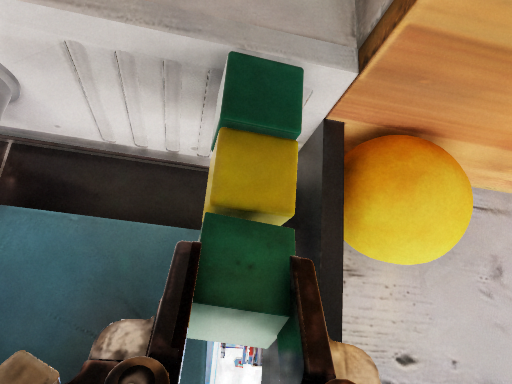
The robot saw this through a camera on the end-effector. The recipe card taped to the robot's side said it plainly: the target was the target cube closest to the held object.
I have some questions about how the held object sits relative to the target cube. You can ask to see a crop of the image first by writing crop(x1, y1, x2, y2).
crop(130, 180, 320, 370)
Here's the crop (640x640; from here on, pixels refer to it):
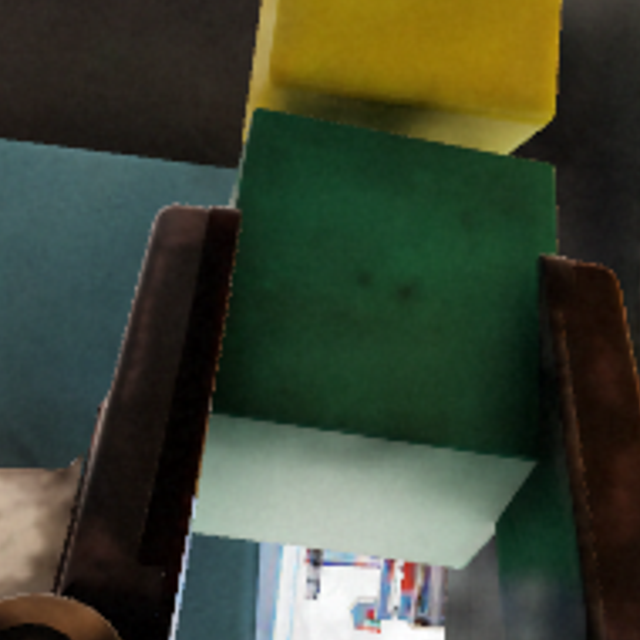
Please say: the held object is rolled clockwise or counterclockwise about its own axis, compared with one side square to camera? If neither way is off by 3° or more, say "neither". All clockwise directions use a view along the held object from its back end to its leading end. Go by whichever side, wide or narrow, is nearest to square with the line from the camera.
clockwise
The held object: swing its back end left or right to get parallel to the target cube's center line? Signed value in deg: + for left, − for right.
0
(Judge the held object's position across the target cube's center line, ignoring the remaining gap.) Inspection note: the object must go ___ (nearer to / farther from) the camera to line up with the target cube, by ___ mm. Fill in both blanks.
Farther from, 5.1 mm
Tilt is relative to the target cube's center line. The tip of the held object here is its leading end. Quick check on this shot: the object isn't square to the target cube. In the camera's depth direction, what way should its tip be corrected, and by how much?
Toward the camera, 22°
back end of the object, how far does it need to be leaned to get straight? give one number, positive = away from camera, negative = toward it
+22°
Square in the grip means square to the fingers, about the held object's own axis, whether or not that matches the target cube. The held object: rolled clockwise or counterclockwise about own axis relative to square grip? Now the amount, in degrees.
clockwise, 4°
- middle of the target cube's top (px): [385, 141]
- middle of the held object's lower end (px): [374, 213]
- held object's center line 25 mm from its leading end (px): [353, 452]
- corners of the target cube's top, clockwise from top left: [266, 87], [555, 127], [478, 183], [241, 152]
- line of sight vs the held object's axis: 58°
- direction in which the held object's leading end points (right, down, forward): [0.05, -0.76, 0.65]
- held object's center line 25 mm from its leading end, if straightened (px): [350, 471]
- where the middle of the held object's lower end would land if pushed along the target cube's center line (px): [382, 129]
